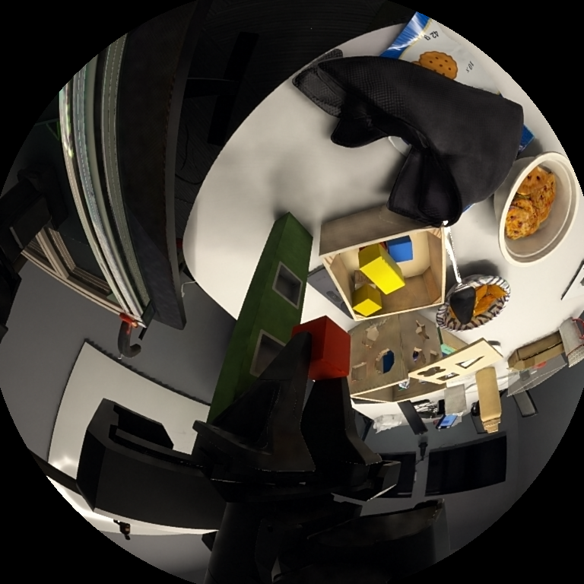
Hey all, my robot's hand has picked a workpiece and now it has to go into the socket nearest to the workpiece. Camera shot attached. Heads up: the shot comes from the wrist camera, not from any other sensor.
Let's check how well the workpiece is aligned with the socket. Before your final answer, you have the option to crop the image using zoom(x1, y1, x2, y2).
zoom(230, 280, 360, 410)
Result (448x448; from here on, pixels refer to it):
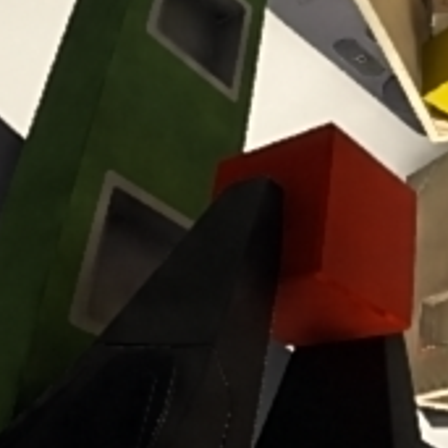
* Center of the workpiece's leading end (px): [254, 256]
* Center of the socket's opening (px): [148, 274]
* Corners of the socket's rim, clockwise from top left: [113, 184], [205, 239], [183, 359], [80, 314]
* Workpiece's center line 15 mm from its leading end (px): [317, 242]
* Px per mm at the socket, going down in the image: 4.7
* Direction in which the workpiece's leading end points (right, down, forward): [-0.71, 0.35, 0.61]
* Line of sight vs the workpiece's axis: 50 deg
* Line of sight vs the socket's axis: 44 deg
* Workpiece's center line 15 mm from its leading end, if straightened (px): [320, 244]
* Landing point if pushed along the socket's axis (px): [154, 273]
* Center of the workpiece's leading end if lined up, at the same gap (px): [248, 257]
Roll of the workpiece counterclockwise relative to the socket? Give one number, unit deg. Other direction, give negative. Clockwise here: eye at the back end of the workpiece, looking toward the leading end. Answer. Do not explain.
-2
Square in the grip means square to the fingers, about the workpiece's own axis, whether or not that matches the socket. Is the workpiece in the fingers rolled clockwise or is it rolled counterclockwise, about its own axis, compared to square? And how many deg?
1 deg clockwise
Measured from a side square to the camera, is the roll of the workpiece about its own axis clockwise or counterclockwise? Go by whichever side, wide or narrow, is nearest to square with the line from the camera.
Clockwise
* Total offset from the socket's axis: 2 mm
